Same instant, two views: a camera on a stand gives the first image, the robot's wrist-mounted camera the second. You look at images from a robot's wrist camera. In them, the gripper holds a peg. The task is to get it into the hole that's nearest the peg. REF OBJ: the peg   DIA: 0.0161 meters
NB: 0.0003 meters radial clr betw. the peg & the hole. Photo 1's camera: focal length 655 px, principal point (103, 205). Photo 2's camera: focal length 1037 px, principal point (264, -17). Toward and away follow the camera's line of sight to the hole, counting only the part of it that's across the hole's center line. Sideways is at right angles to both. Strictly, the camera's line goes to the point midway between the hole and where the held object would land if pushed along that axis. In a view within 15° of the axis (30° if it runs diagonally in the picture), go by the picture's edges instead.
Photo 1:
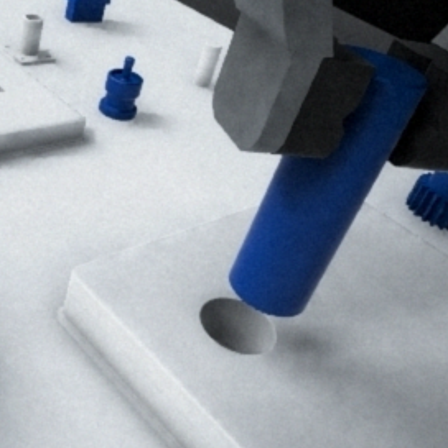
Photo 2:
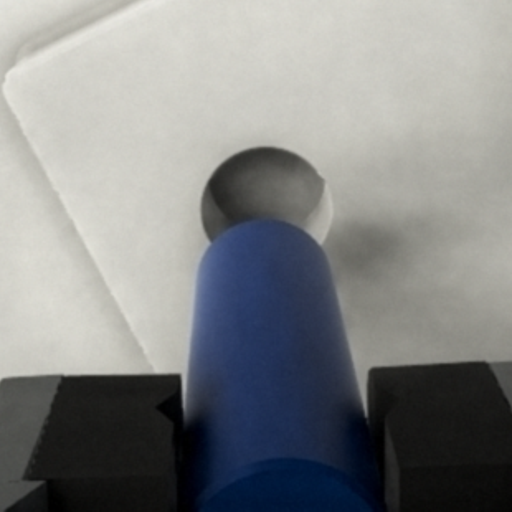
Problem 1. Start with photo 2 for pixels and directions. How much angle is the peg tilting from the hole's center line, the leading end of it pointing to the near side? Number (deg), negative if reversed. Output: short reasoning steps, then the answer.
If it were straight, the peg would be seen about 24° from end-on
It's seen about 23° from end-on
Its back end leans 24 - 23 = 1° to the near side, so its leading end points to the far side
Final answer: -1
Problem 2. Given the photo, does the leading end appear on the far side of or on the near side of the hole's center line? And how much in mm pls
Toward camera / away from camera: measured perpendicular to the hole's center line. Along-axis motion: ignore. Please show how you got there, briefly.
Photo 2: leading end at (264, 283), hole at (266, 210)
Photo 1: leading end at (266, 290), hole at (238, 324)
Let g be the gap along the axis, d the offset away from photo 2's camera, and s the offset to the right in photo 2
s ≈ -0.1 mm
In photo 2 it looks 8.4 mm out along the axis: 0.35 g + 0.94 d = 8.4
In photo 1 it looks 8.6 mm out along the axis: 0.78 g - 0.51 d + 0.38 s = 8.6
Solving: g = 13.6 mm, d = 3.9 mm
Final answer: far side, 3.9 mm
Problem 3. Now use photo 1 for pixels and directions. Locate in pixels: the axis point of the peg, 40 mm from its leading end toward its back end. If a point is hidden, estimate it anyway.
(354, 113)
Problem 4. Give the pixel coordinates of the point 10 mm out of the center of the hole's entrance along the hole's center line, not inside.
(253, 290)
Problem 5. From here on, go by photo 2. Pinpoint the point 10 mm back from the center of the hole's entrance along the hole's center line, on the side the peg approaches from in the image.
(265, 239)
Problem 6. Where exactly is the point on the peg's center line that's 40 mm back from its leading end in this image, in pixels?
(279, 491)
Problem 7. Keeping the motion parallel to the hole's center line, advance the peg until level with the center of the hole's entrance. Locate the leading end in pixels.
(265, 239)
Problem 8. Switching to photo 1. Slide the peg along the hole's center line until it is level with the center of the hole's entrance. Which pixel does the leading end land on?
(244, 338)
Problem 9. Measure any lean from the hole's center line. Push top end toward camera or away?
toward
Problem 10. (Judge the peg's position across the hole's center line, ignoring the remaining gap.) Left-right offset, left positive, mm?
-2.3 mm
